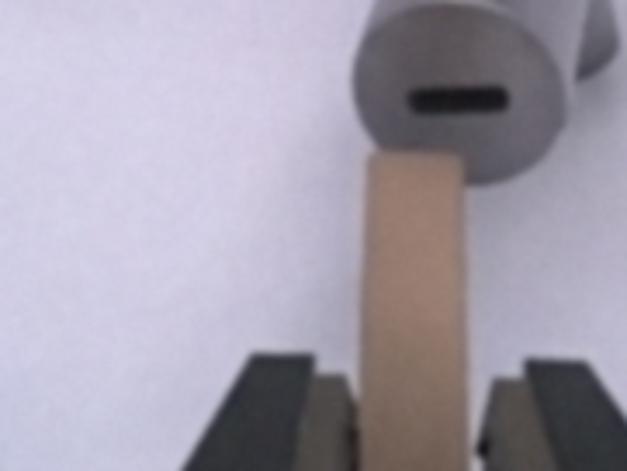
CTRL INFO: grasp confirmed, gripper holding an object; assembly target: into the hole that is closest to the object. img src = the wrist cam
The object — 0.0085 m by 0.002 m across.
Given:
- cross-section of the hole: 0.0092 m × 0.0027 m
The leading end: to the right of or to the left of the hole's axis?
Left
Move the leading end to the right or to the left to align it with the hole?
Right
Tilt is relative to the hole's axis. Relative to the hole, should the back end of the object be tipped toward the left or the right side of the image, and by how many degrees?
Toward the left side, 10 degrees
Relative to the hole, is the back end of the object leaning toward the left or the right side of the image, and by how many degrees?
Toward the right side, 10 degrees
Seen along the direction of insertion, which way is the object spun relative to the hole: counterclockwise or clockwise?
It's spun clockwise.
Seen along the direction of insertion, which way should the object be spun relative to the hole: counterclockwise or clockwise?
It should be spun counterclockwise.
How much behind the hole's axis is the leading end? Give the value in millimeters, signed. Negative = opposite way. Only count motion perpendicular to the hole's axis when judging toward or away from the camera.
3.9
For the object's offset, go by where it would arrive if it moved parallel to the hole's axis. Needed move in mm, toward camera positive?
3.9 mm
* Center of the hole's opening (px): (457, 100)
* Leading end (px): (414, 157)
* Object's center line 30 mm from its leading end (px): (413, 428)
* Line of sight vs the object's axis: 40°
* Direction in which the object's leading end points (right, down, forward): [0.00, -0.83, 0.55]
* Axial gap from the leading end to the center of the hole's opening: 4.0 mm
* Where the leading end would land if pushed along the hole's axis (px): (422, 128)
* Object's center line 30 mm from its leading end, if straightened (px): (343, 417)
